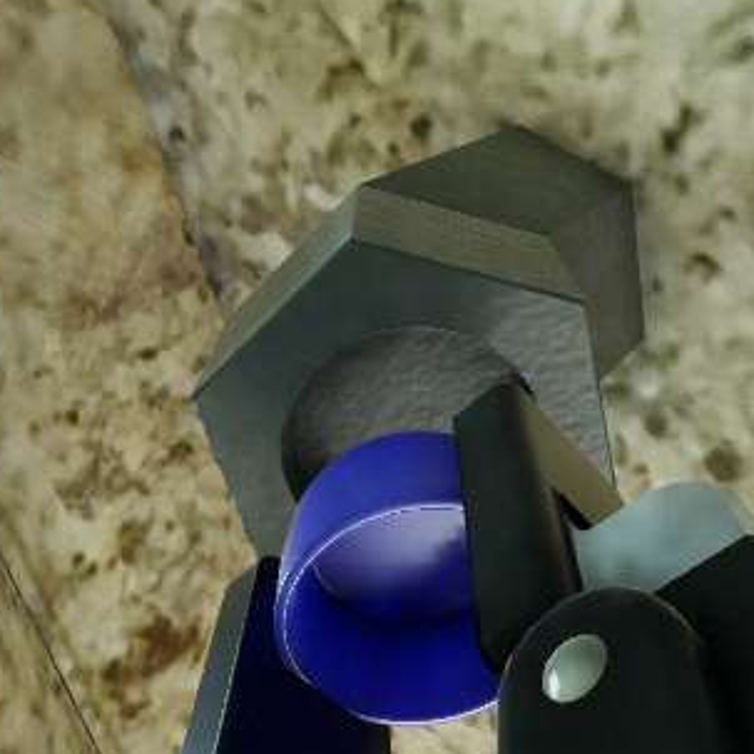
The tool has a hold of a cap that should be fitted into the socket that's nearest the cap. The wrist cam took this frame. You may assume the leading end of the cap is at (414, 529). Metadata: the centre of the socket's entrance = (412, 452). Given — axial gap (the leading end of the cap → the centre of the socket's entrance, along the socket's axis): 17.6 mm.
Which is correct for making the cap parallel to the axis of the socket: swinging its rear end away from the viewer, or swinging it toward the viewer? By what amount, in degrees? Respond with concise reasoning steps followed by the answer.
If it were straight, the cap would be seen about 35° from end-on
It's seen about 39° from end-on
Its rear end leans 39 - 35 = 4° away from the viewer, so its leading end points toward the viewer
Answer: 4° toward
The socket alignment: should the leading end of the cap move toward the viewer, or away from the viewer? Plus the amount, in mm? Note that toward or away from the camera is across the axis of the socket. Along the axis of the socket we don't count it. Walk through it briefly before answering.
Leading end at (414, 529), socket at (412, 452)
Gap along the axis ≈ 17.6 mm
Pushed straight in, it lands at (410, 453)
Its miss has a component of 1.0 px away from the viewer
Scale that way ≈ 6.55 px/mm
Offset = 1.0 / 6.55 = 0.2 mm
Answer: 0.2 mm toward
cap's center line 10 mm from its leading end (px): (421, 589)
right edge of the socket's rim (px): (547, 445)
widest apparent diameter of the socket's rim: 264 px
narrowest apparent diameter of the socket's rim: 234 px
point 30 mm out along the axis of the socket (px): (419, 599)
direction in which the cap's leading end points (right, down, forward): [-0.07, -0.51, 0.85]
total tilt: 5°
